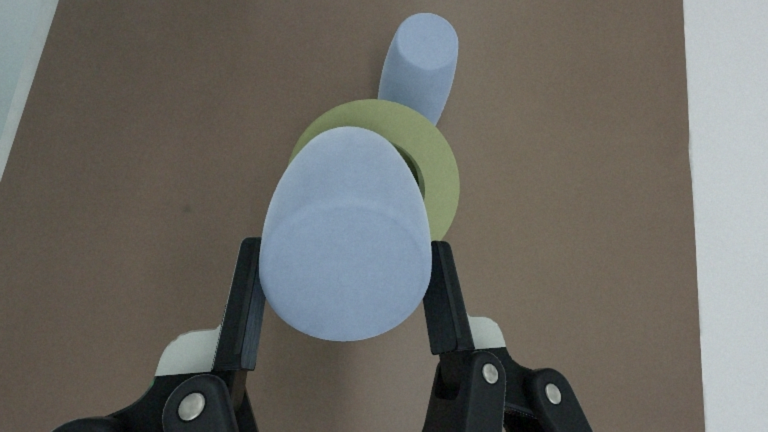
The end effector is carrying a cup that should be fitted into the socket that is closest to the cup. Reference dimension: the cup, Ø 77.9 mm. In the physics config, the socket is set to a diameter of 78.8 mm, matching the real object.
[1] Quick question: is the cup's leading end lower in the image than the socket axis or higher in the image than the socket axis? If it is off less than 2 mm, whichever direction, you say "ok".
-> Higher
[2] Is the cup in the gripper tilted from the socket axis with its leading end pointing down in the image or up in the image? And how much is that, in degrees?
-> Up, 8°
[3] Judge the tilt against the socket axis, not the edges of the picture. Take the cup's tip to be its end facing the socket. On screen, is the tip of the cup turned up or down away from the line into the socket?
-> up
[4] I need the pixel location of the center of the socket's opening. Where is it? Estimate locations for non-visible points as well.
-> (372, 192)
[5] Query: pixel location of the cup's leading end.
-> (351, 186)
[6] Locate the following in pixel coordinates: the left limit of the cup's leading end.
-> (292, 188)
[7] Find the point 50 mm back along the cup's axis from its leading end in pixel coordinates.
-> (350, 213)
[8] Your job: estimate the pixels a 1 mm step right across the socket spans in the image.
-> 1.3
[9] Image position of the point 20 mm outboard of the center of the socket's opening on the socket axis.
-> (371, 197)
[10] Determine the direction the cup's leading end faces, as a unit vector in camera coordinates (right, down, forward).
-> [-0.11, -0.38, 0.92]
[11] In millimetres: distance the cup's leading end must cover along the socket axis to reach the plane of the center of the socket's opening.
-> Can't tell exactly from nearly end-on: probably 6 to 27 mm. A side view would help.
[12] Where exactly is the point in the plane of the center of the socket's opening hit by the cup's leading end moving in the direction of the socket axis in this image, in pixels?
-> (354, 183)
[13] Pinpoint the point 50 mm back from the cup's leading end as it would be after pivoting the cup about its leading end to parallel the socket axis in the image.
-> (338, 200)
